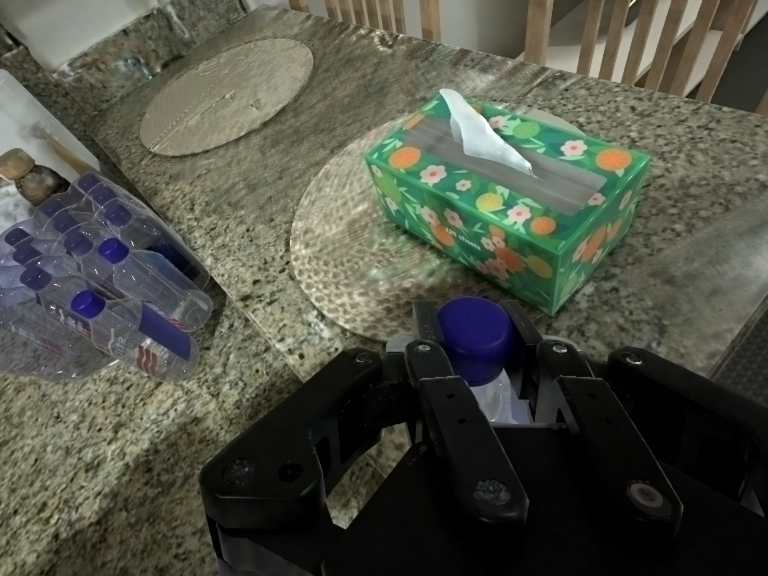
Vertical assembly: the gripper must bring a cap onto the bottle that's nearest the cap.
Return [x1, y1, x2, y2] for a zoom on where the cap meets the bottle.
[390, 290, 530, 430]
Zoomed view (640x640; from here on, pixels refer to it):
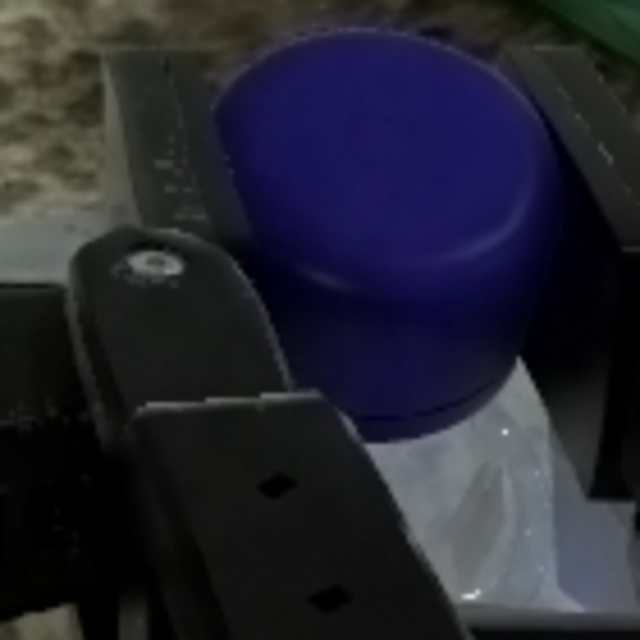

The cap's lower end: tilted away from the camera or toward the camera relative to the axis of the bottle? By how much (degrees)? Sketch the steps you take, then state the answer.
Lower end at [351, 296]
20 mm back along its center line: [384, 149]
If it were straight, that would be at [324, 188]
The difference has a component of 29.3 px away from the camera
At about 11.27 px/mm, that's 29.3 / 11.27 = 2.6 mm
Its top leans asin(2.6 / 20) = 7° that way, so its lower end points toward the camera
Final answer: 7° toward

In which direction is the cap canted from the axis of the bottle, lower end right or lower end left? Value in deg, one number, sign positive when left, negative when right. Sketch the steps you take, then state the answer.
Lower end at [351, 296]
20 mm back along its center line: [384, 149]
If it were straight, that would be at [324, 188]
The difference has a component of 67.8 px right
At about 12.92 px/mm, that's 67.8 / 12.92 = 5.2 mm
Its top leans asin(5.2 / 20) = 15° that way, so its lower end points left
Final answer: 15

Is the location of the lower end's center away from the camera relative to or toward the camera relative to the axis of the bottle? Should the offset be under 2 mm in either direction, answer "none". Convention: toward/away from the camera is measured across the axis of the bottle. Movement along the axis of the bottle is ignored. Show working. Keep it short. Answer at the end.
Lower end at [351, 296], bottle at [369, 447]
Gap along the axis ≈ 22.7 mm
Pushed straight on, it lands at [376, 396]
Its miss has a component of 48.5 px away from the camera
Scale that way ≈ 10.1 px/mm
Offset = 48.5 / 10.1 = 4.8 mm
Final answer: away

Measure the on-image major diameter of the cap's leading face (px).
347

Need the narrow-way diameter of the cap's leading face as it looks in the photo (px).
274

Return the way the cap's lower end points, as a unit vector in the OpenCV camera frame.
[0.02, 0.70, 0.72]
